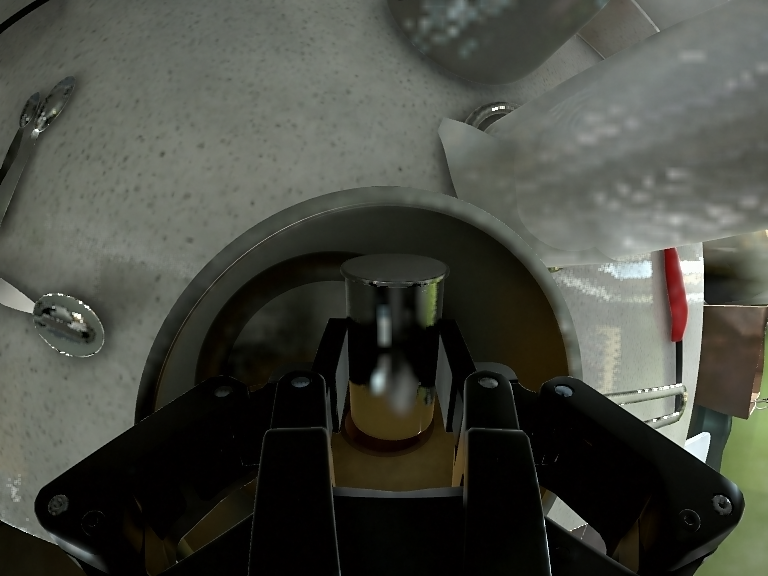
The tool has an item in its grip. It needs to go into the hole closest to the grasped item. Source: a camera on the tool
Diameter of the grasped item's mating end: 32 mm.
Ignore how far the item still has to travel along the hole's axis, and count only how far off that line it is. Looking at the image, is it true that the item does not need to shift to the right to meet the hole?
Yes
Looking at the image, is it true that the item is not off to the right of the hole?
No
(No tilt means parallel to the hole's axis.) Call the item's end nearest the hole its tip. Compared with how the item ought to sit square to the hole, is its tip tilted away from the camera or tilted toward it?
Toward it
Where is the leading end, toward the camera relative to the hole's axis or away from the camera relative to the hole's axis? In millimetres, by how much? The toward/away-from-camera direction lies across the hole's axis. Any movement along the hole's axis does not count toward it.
away, 0.5 mm
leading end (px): (392, 414)
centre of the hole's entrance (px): (386, 421)
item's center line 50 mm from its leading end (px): (394, 294)
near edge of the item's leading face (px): (391, 442)
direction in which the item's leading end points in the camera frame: [-0.01, 0.95, 0.32]
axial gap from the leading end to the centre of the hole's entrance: 3.5 mm
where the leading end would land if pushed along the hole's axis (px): (391, 420)
